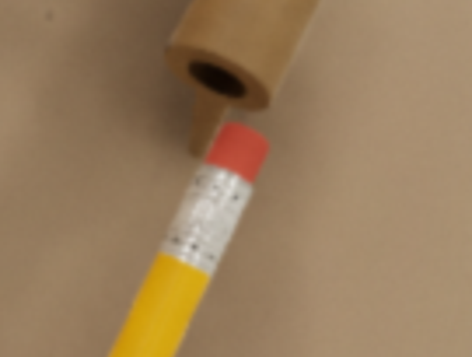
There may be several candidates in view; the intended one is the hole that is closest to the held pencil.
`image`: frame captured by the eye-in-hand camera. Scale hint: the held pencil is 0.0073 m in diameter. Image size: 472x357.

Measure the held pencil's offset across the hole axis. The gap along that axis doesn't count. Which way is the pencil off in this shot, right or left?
It's off to the right.
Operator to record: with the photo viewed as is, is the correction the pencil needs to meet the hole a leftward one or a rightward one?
Leftward
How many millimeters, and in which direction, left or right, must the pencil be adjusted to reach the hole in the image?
6.7 mm, left
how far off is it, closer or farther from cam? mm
closer, 3.7 mm
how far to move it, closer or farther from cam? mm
farther, 3.7 mm
